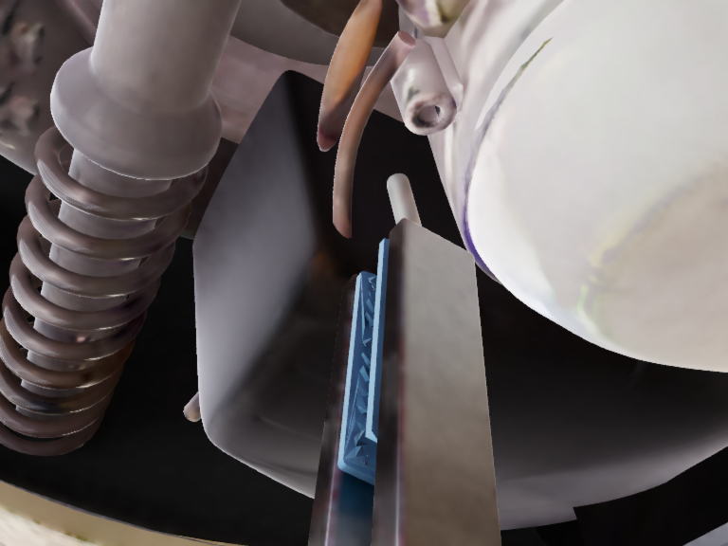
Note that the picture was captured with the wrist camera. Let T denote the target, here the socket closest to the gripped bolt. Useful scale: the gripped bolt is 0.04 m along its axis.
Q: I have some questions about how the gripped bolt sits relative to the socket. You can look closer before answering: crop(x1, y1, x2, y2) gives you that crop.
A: crop(280, 70, 490, 280)
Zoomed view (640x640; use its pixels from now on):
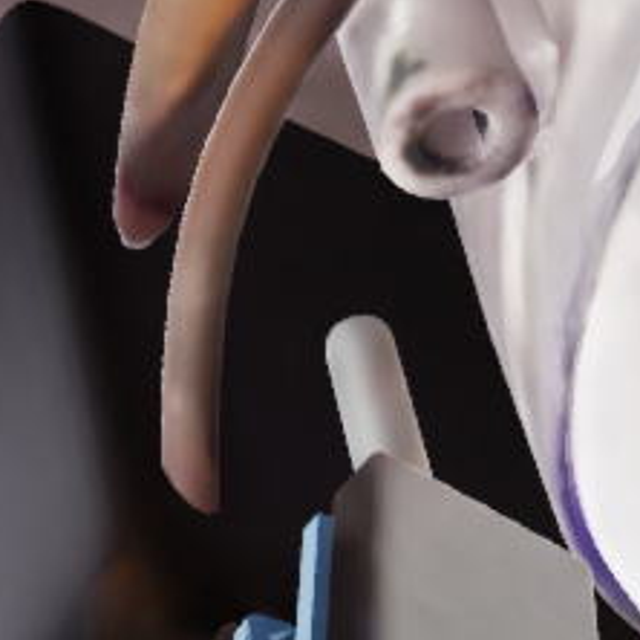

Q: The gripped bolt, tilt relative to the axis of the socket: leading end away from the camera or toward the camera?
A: Away

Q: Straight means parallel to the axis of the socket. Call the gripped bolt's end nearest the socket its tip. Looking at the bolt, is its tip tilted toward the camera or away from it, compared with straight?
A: away

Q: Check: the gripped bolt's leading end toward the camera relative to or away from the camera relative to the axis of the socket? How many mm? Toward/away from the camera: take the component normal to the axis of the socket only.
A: Away, 3.0 mm

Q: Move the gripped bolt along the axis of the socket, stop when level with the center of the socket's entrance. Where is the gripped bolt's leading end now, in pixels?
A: (320, 213)

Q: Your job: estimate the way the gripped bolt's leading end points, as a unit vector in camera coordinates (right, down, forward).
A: [-0.14, -0.71, 0.69]

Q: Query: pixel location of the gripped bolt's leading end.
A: (357, 338)

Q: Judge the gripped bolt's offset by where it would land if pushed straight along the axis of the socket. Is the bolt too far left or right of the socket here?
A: left

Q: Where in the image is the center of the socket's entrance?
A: (460, 139)

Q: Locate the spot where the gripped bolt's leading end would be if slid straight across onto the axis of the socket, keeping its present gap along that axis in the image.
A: (504, 263)
